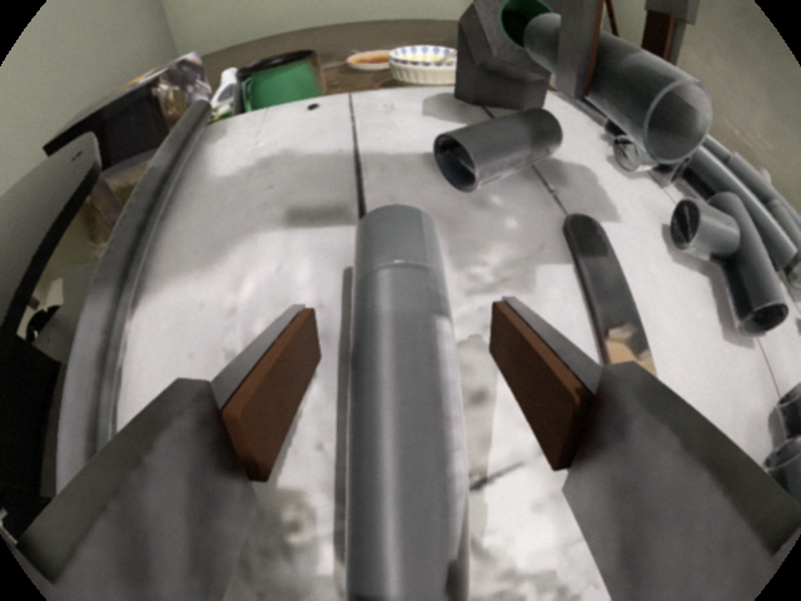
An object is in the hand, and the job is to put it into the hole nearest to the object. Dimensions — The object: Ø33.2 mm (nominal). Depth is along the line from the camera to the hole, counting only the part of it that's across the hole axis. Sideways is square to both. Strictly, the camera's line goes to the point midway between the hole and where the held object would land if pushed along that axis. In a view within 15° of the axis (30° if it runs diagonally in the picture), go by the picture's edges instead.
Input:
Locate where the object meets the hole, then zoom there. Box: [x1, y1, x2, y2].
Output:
[480, 0, 740, 260]
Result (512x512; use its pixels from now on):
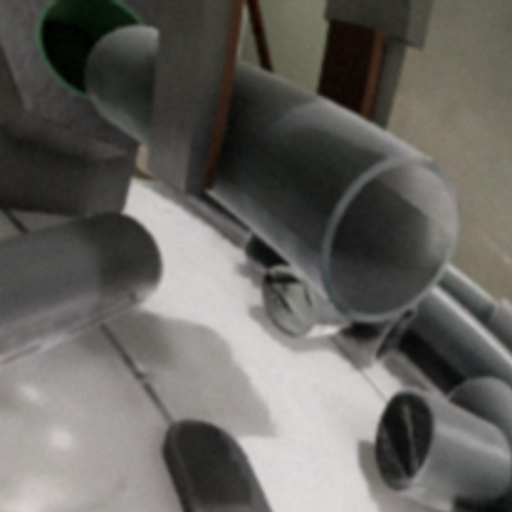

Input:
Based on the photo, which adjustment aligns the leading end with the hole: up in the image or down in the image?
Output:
Up

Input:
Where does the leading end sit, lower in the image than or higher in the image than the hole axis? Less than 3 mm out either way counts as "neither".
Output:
Lower

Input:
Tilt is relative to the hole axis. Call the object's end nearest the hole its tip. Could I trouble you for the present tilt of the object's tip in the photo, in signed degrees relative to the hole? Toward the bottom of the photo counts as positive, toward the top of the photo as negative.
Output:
-20°

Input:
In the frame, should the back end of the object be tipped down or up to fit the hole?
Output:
up

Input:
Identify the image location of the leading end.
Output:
(139,78)

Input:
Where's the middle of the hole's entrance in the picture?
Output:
(98,45)

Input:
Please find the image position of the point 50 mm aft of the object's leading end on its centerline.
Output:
(235,130)

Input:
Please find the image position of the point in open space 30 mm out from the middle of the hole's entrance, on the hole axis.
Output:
(147,19)

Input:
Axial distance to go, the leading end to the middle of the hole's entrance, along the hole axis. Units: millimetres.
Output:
11 mm

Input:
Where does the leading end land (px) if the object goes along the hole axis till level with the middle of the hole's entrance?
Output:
(122,85)

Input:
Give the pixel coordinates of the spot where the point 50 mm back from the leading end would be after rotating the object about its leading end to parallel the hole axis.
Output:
(245,43)

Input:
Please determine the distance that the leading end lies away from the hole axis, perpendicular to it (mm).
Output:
14 mm
